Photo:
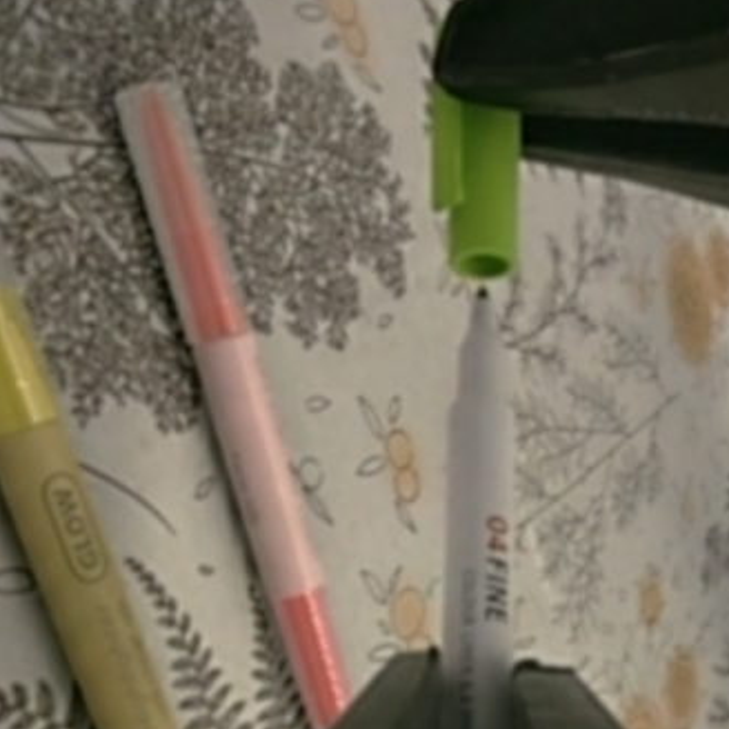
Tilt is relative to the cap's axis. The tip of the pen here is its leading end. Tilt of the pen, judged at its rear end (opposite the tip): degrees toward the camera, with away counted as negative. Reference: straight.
16°

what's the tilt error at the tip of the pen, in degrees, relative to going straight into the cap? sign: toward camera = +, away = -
-16°

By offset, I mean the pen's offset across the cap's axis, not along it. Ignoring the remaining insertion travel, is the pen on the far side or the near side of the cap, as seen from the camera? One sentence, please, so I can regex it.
It is on the near side.

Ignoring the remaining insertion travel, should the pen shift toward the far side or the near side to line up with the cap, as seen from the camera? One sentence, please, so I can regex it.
It should shift toward the far side.
